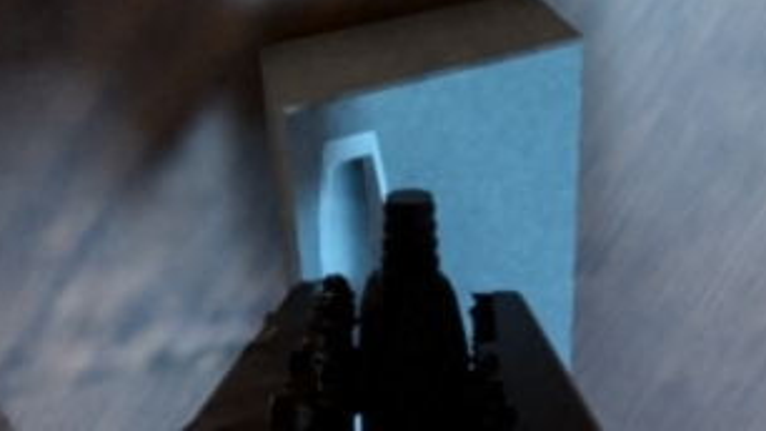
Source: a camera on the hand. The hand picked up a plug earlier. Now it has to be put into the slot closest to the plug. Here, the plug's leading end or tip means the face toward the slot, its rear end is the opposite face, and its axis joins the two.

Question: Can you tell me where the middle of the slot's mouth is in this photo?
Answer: (360, 292)
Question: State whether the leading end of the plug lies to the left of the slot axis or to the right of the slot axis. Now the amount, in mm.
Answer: 0.3 mm left
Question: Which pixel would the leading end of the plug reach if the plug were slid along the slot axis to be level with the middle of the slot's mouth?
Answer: (343, 255)
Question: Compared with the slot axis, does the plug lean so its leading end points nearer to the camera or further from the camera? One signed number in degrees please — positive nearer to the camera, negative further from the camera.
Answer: -20
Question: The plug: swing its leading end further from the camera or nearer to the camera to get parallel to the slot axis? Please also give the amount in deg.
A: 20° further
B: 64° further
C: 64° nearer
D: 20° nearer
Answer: D
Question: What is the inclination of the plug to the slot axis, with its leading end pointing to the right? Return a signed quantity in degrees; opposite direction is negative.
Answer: -6
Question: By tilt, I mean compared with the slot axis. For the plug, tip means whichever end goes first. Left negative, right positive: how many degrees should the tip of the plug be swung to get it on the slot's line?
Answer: 6°
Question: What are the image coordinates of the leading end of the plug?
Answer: (389, 370)
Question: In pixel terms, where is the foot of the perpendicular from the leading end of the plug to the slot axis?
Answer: (407, 410)
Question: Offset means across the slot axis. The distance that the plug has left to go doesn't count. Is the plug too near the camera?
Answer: Yes
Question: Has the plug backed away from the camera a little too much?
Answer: No
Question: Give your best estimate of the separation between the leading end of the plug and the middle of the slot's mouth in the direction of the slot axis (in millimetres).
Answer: 18.7
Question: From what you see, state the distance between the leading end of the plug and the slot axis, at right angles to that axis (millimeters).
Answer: 7.4
